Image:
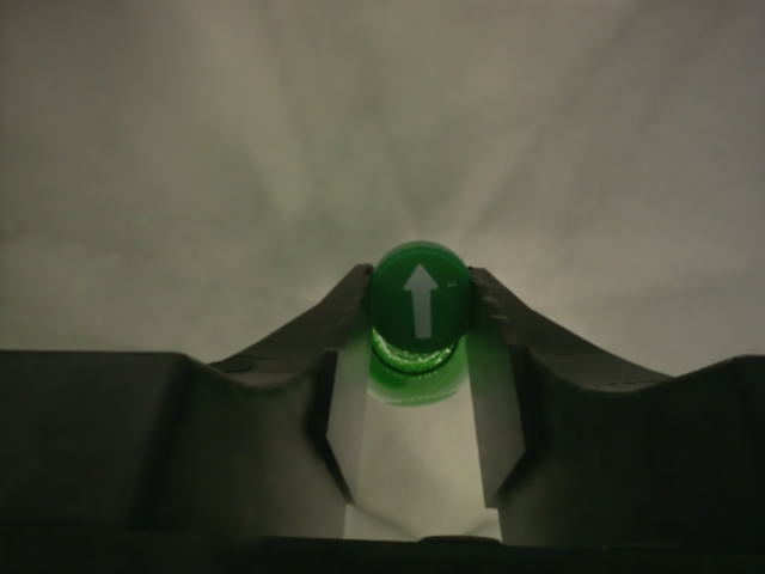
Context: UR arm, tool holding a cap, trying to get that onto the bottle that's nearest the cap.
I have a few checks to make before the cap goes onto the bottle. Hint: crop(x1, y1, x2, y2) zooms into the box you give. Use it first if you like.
crop(310, 210, 520, 420)
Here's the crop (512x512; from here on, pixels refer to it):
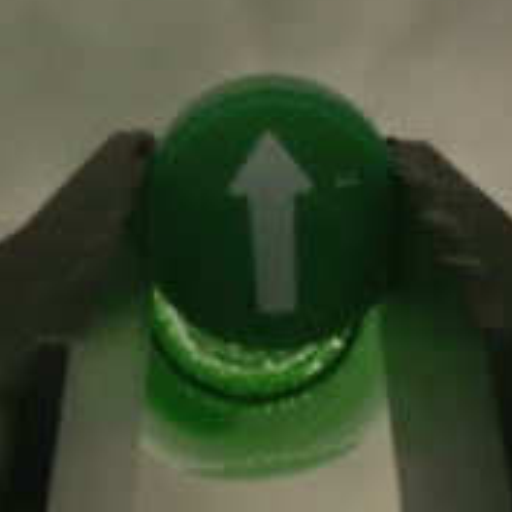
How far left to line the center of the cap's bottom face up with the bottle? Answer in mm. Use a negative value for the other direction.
2.0
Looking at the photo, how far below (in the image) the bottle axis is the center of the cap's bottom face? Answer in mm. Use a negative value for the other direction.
-8.6
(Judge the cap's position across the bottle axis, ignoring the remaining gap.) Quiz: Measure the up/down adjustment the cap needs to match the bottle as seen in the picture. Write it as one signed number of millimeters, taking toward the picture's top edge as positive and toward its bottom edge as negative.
-8.6 mm
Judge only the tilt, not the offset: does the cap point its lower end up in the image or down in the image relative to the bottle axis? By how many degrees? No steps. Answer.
Up, 20°
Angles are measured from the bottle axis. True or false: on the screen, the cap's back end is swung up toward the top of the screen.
False
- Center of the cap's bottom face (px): (270, 200)
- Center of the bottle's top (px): (253, 280)
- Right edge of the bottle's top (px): (354, 279)
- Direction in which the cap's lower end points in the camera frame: [0.05, -0.20, 0.98]
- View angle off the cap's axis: 12°
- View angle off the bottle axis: 4°
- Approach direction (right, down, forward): [0.05, 0.15, 0.99]
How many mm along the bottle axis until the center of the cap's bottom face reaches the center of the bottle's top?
Unclear when looking along the axis: about 0 to 17 mm. A side view would help.
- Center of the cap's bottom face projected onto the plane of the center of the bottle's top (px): (268, 210)
